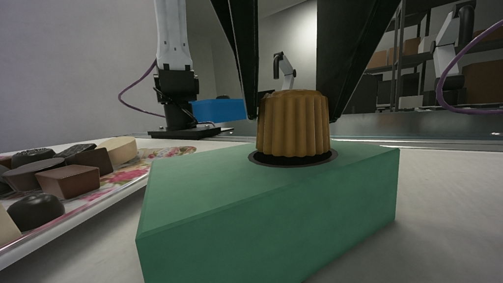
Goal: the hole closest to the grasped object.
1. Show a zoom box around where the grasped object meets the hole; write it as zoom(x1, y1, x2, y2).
zoom(200, 80, 350, 230)
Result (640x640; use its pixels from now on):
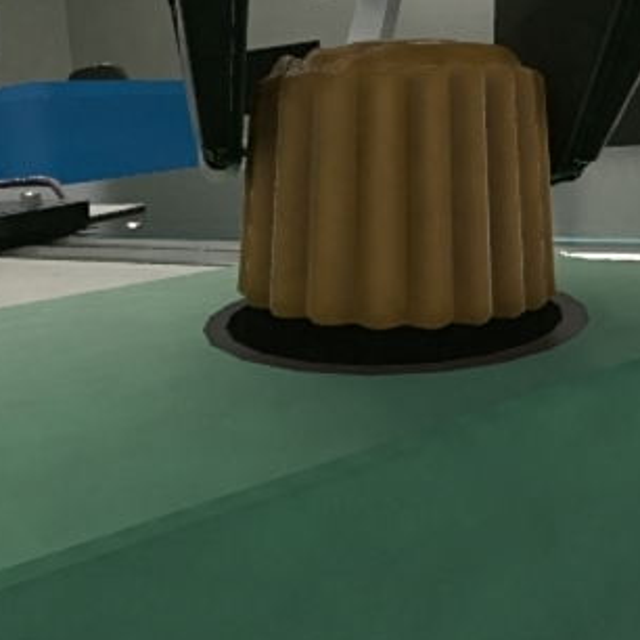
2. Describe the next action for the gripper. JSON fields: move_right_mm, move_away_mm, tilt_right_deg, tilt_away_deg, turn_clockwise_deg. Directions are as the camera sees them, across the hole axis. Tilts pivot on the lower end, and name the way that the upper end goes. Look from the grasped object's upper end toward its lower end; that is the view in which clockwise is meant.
{"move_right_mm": -0.4, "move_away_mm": -2.2, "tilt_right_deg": -3, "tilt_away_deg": -1, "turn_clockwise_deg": 0}
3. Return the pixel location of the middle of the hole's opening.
x=387, y=311
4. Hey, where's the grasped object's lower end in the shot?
x=391, y=288
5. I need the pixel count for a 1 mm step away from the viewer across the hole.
2.8
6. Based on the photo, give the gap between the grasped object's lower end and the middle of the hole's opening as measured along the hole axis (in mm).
1.7 mm
